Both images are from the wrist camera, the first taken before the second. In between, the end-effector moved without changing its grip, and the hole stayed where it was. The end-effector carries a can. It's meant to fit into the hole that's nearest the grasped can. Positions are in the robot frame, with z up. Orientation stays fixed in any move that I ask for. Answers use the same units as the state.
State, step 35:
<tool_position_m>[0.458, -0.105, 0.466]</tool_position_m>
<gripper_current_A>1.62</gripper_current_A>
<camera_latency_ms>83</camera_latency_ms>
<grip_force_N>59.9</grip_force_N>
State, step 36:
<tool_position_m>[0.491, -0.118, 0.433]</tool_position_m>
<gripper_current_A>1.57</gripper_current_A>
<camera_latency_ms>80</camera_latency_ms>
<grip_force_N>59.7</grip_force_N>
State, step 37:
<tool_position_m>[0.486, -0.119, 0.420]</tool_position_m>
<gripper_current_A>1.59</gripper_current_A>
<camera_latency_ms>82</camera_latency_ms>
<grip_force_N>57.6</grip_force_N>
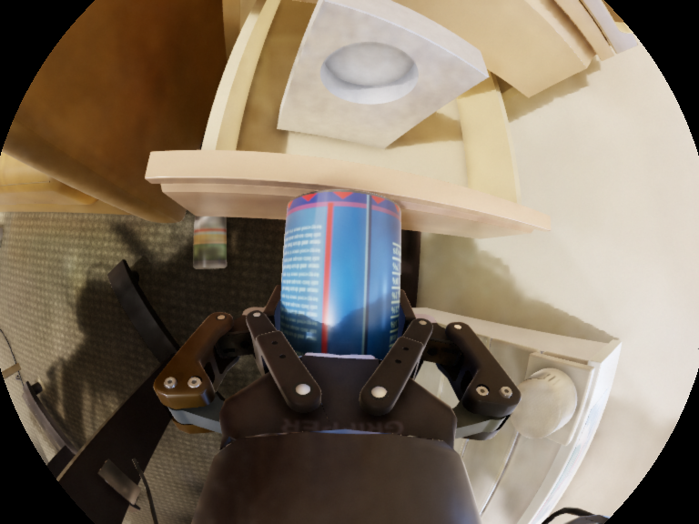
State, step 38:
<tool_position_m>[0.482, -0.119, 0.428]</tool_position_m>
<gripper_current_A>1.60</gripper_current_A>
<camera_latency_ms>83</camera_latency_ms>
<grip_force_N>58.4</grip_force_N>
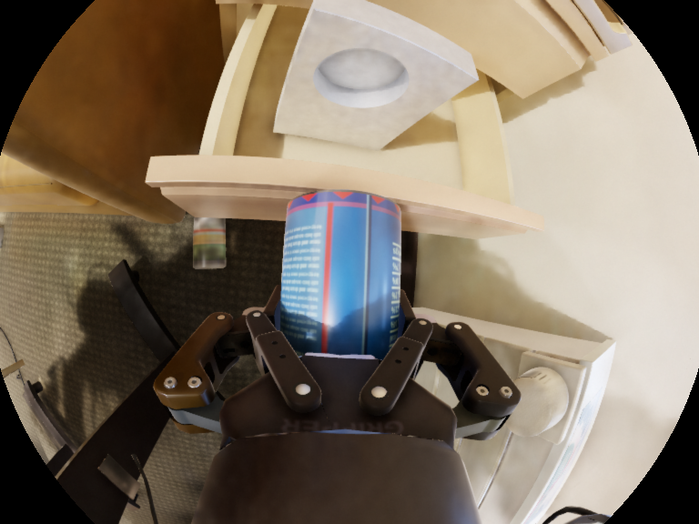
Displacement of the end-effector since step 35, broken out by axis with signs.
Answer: [0.024, -0.014, -0.038]
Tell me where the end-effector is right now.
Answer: [0.482, -0.119, 0.428]
